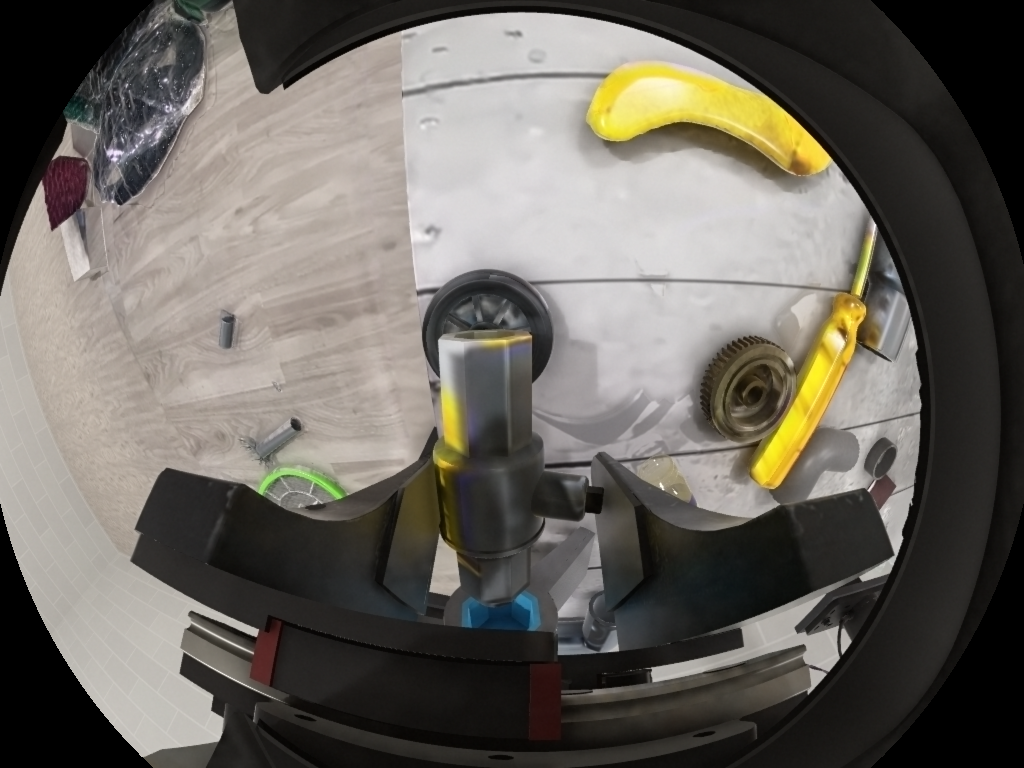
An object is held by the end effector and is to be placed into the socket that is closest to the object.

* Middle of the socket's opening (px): (500, 614)
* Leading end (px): (496, 590)
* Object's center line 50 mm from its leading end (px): (491, 500)
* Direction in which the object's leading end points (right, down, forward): [0.01, 0.97, 0.23]
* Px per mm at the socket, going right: 2.1
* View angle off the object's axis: 44°
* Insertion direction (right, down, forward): [-0.01, 0.93, 0.38]
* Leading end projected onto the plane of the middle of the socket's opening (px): (496, 610)
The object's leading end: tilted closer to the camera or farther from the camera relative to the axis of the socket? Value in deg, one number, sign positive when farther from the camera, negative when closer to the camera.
-9
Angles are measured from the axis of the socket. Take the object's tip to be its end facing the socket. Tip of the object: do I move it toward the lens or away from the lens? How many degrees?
Away from the lens, 9°
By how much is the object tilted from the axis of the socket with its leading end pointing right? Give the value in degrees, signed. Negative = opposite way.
+1
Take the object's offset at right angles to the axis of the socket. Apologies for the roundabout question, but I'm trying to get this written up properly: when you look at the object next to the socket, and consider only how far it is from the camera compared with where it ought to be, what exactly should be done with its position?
Move it closer to the camera
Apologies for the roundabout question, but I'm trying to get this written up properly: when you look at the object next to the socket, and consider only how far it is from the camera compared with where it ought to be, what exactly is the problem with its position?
It's too far from the camera
